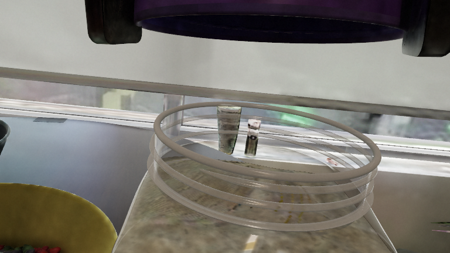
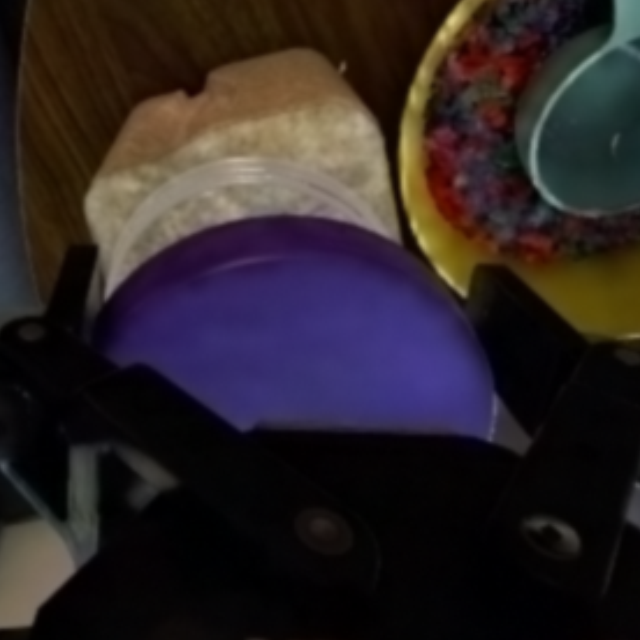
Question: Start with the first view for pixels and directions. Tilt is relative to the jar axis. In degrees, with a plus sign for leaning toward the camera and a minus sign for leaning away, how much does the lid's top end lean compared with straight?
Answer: -5°

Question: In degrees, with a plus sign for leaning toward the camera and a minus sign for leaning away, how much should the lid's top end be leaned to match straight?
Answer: +5°

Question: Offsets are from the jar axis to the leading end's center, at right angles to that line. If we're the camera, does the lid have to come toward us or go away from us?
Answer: away from us

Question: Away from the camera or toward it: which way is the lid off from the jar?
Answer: toward

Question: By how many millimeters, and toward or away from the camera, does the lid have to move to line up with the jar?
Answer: 1.3 mm away from the camera.

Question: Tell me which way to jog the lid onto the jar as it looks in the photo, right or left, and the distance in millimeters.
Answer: Right, 3.8 millimeters

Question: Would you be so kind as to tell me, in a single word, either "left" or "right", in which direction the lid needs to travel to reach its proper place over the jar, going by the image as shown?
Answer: right

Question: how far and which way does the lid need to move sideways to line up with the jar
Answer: 3.8 mm right

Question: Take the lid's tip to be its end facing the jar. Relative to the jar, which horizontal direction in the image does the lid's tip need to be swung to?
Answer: Left
